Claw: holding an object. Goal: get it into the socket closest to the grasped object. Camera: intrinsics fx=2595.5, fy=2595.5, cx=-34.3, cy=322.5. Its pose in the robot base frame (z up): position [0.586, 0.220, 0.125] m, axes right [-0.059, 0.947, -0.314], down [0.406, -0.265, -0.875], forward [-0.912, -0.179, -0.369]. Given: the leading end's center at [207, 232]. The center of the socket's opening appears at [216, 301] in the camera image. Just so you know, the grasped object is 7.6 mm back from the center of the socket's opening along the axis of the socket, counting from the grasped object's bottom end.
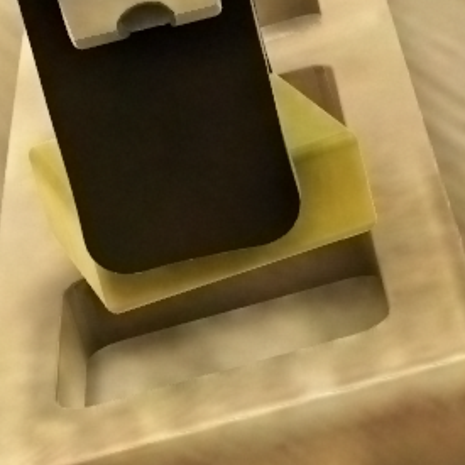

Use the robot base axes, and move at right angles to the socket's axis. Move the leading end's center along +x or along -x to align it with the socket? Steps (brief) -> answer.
Move right ≈ -1.3 mm, along [-0.09, 1.00, 0.00]
Move to the far side ≈ -0.9 mm, along [-1.00, -0.09, 0.00]
x: -1.3 × -0.09 + -0.9 × -1.0 = 1.0 mm
Answer: +x
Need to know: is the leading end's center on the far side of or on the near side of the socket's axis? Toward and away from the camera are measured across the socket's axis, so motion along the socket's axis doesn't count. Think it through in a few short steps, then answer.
Leading end at [207, 232], socket at [216, 301]
Gap along the axis ≈ 7.6 mm
Pushed straight in, it lands at [227, 294]
Its miss has a component of 3.1 px to the far side
Scale that way ≈ 3.57 px/mm
Offset = 3.1 / 3.57 = 0.9 mm
Answer: far side
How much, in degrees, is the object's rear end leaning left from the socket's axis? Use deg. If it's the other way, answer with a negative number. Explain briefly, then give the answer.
Leading end at [207, 232]
10 mm back along its center line: [185, 147]
If it were straight, that would be at [181, 149]
The difference has a component of 4.1 px right
At about 9.41 px/mm, that's 4.1 / 9.41 = 0.4 mm
Its rear end leans asin(0.4 / 10) = 2° that way, so its leading end points left
Answer: -2
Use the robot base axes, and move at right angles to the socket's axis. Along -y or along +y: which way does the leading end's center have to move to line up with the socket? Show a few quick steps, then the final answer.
Move right ≈ -1.3 mm, along [-0.09, 1.00, 0.00]
Move to the far side ≈ -0.9 mm, along [-1.00, -0.09, 0.00]
y: -1.3 × 1.0 + -0.9 × -0.09 = -1.2 mm
Answer: -y
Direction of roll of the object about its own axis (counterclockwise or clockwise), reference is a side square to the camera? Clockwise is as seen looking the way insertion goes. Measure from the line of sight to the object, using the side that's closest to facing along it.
counterclockwise
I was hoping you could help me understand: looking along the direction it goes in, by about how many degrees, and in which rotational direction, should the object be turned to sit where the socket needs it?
14° clockwise
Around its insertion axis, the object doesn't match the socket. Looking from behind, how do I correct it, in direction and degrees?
Clockwise by 14°
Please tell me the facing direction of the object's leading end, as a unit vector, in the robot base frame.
[0.04, -0.04, -1.00]
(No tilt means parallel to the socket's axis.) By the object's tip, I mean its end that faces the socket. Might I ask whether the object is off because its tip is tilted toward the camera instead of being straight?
Yes
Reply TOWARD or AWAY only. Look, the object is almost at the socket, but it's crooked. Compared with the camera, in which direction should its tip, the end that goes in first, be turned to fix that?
AWAY
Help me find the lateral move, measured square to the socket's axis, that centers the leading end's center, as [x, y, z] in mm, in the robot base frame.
[1.0, -1.3, 0.0]
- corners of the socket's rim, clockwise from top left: [62, 281], [364, 196], [393, 323], [53, 415]
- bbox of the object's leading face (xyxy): [50, 155, 382, 319]
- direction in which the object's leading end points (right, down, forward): [0.27, 0.90, 0.34]
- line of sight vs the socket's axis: 67°
